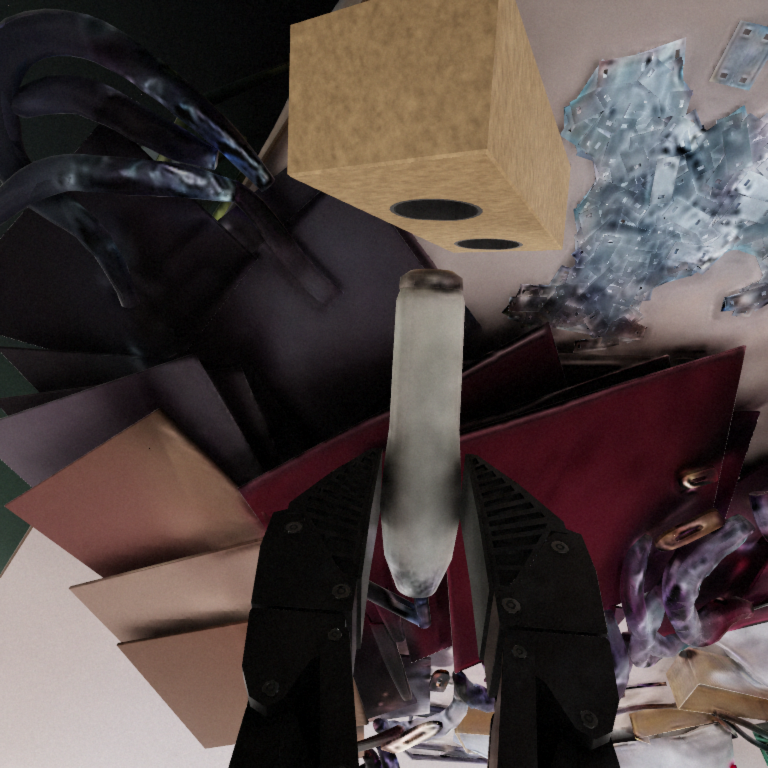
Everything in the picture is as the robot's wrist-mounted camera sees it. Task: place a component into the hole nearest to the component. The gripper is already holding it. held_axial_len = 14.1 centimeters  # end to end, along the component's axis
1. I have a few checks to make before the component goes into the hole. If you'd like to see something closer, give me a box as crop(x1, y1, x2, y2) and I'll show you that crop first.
crop(170, 80, 600, 510)
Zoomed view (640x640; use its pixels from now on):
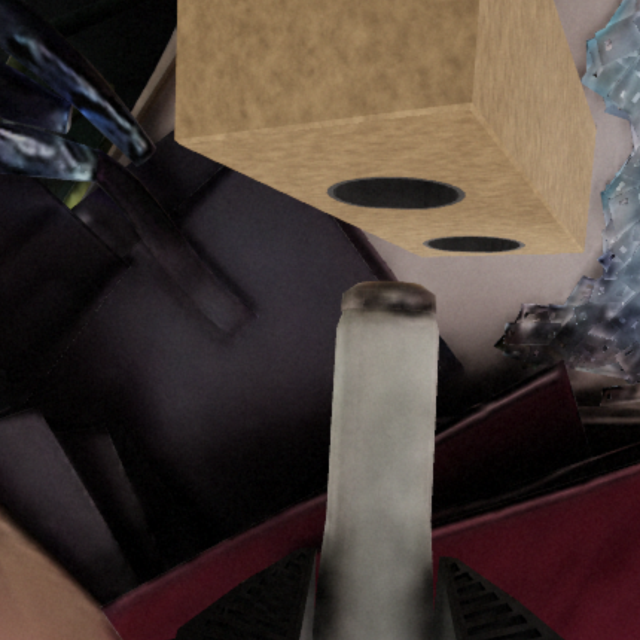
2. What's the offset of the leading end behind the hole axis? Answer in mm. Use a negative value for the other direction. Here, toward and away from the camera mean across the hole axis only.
6.6
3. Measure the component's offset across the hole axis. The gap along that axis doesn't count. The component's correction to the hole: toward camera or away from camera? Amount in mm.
Toward camera, 6.6 mm.
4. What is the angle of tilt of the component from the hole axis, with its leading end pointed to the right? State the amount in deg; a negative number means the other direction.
-1
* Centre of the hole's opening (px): (395, 195)
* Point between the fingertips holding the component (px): (374, 597)
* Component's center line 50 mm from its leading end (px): (379, 485)
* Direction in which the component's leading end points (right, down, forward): [0.04, -0.99, -0.12]
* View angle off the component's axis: 83°
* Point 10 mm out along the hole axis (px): (392, 239)
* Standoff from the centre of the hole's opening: 19.8 mm
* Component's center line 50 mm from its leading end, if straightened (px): (377, 485)
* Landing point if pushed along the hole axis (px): (395, 201)
